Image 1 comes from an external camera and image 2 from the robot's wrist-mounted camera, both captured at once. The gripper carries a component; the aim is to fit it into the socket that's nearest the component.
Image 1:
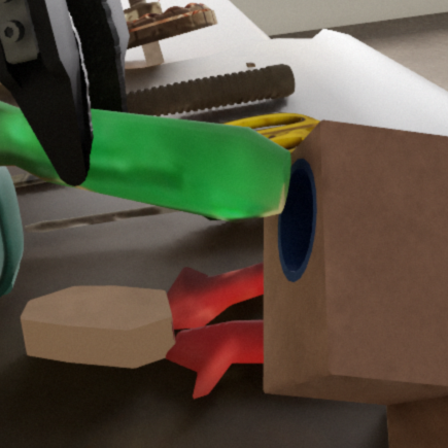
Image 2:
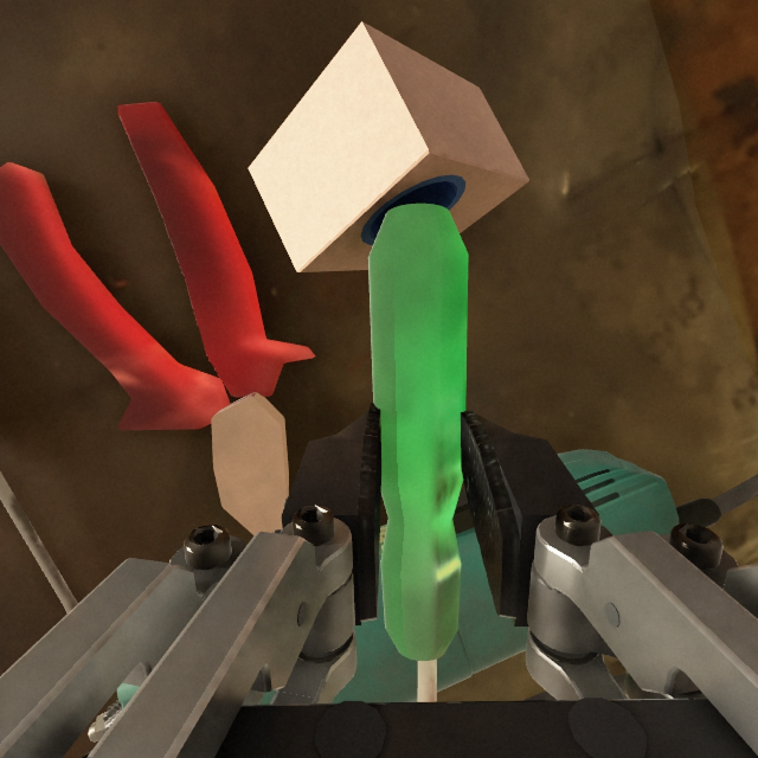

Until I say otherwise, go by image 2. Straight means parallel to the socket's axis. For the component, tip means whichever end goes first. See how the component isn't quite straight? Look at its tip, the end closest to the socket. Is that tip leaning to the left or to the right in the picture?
Right
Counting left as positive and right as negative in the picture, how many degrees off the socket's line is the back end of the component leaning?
26°
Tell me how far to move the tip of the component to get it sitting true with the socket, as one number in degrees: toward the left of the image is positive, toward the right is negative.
26°
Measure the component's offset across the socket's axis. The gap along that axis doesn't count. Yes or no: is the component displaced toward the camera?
Yes
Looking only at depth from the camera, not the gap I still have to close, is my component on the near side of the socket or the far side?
It's on the near side.
